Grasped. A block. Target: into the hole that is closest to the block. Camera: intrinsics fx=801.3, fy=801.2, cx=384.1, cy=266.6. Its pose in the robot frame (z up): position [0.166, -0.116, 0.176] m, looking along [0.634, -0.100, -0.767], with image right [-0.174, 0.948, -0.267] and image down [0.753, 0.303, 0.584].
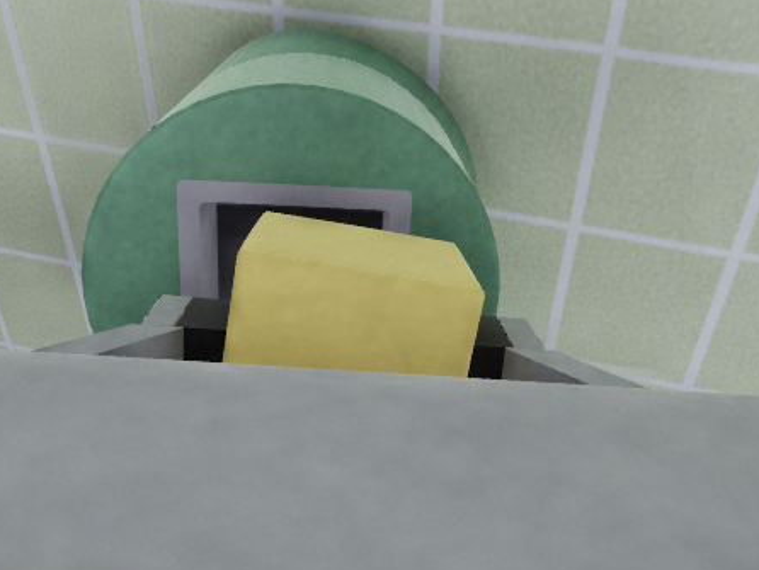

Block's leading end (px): (344, 320)
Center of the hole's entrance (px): (293, 294)
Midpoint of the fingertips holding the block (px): (343, 346)
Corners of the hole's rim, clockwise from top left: (199, 201), (389, 210), (378, 379), (203, 373)
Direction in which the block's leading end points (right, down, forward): [-0.06, -0.22, 0.97]
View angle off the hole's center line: 24 degrees
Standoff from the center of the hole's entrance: 13 mm
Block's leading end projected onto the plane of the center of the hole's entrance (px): (344, 291)
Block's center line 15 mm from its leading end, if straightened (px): (343, 360)
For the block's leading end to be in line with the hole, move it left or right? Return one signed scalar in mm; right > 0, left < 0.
-10
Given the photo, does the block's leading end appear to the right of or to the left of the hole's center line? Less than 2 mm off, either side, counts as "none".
Right
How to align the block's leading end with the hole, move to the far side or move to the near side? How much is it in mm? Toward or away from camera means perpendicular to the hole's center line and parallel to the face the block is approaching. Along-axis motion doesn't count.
1 mm to the far side
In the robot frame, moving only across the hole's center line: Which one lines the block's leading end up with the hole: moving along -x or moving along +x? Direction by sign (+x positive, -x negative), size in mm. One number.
+2
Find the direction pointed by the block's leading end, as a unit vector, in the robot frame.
[0.46, -0.22, -0.86]
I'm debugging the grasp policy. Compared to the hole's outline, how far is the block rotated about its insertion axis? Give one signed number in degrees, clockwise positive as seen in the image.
7°
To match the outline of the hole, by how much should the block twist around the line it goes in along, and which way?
Anticlockwise, 7°.
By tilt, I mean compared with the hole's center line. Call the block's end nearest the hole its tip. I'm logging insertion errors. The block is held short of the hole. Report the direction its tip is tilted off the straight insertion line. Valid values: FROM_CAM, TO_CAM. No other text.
FROM_CAM
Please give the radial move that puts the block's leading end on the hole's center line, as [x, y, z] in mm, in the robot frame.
[2.0, -9.1, 3.1]
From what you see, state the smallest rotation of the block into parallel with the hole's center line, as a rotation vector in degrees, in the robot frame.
[0, 9, -2]
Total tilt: 9 degrees
